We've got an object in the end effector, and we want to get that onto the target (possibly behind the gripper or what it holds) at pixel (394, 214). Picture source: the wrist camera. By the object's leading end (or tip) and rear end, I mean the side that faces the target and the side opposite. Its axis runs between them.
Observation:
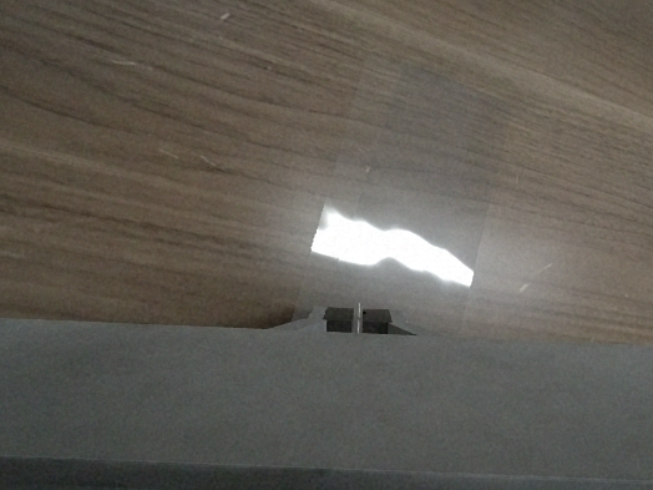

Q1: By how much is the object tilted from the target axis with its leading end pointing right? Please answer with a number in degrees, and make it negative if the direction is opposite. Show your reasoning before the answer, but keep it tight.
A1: Leading end at (421, 219)
30 mm back along its center line: (454, 200)
If it were straight, that would be at (453, 201)
The difference has a component of 1.0 px right
At about 2.57 px/mm, that's 1.0 / 2.57 = 0.4 mm
Its rear end leans asin(0.4 / 30) = 1° that way, so its leading end points left
So: -1
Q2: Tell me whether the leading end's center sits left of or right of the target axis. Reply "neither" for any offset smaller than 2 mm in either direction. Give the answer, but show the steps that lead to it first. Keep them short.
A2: Leading end at (421, 219), target at (394, 214)
Gap along the axis ≈ 2.6 mm
Pushed straight on, it lands at (419, 220)
Its miss has a component of 24.8 px right
Scale that way ≈ 2.09 px/mm
Offset = 24.8 / 2.09 = 11.9 mm
So: Right
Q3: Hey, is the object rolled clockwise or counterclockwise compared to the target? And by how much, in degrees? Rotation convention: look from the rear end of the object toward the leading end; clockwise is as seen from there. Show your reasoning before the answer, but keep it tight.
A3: Across its leading end, its midline runs from (359, 196) to (479, 241)
Matched to the target, that would run from (358, 200) to (480, 237)
So it's rolled about 4° clockwise
So: Clockwise, 4 deg
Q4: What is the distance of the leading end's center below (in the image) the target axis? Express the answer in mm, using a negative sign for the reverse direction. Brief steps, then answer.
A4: Leading end at (421, 219), target at (394, 214)
Gap along the axis ≈ 2.6 mm
Pushed straight on, it lands at (419, 220)
Its miss has a component of 5.1 px down in the image
Scale that way ≈ 2.14 px/mm
Offset = 5.1 / 2.14 = 2.4 mm
So: +2.4
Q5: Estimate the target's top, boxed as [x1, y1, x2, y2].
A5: [275, 47, 485, 404]
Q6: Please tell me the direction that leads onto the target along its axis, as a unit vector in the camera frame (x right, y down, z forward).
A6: [-0.20, 0.14, 0.97]
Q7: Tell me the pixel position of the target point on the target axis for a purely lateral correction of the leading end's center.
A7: (396, 213)
